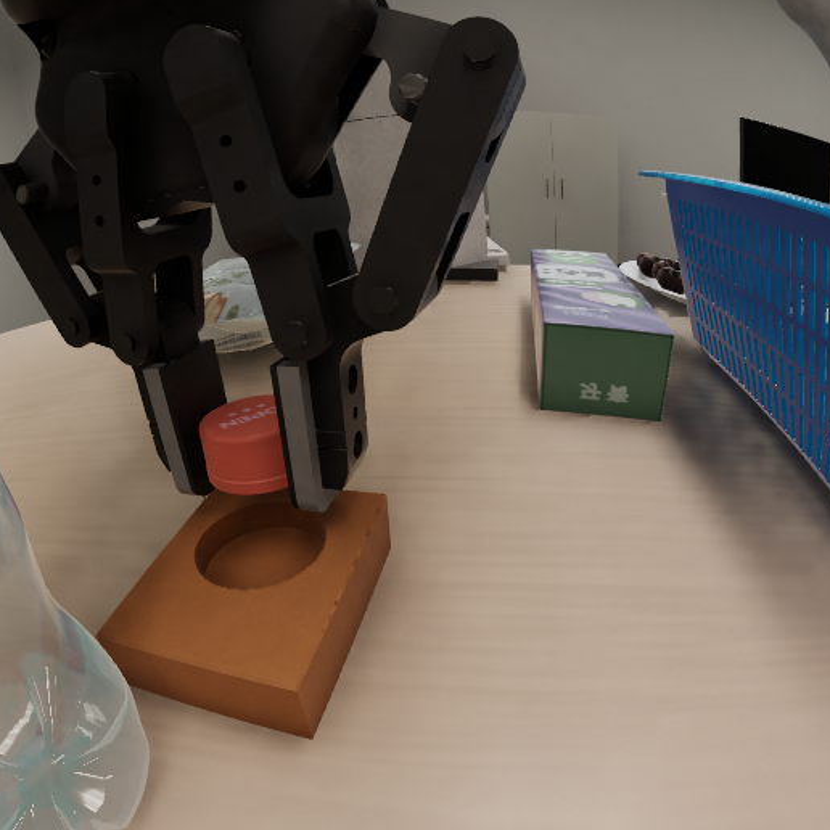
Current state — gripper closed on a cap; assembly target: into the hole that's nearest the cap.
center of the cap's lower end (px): (263, 466)
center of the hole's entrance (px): (259, 541)
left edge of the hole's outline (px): (194, 558)
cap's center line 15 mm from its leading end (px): (253, 413)
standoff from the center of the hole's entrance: 14.5 mm
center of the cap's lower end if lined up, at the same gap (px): (246, 495)
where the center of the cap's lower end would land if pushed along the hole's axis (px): (273, 510)
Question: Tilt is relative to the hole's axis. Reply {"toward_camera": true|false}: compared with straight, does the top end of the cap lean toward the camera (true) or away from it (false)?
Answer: {"toward_camera": false}
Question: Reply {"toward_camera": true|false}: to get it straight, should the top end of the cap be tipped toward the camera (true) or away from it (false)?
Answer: {"toward_camera": true}
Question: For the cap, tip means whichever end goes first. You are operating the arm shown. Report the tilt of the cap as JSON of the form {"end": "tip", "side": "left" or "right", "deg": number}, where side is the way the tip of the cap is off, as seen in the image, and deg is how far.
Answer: {"end": "tip", "side": "left", "deg": 2.5}
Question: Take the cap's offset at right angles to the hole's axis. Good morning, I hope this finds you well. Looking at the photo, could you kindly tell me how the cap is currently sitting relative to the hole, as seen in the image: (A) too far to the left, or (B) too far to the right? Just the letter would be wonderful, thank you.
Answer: B
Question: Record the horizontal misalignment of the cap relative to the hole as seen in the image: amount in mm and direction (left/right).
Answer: 5.8 mm right
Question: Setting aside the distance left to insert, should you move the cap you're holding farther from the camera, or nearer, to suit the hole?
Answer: Nearer
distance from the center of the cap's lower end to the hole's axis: 13.4 mm
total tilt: 3.7°
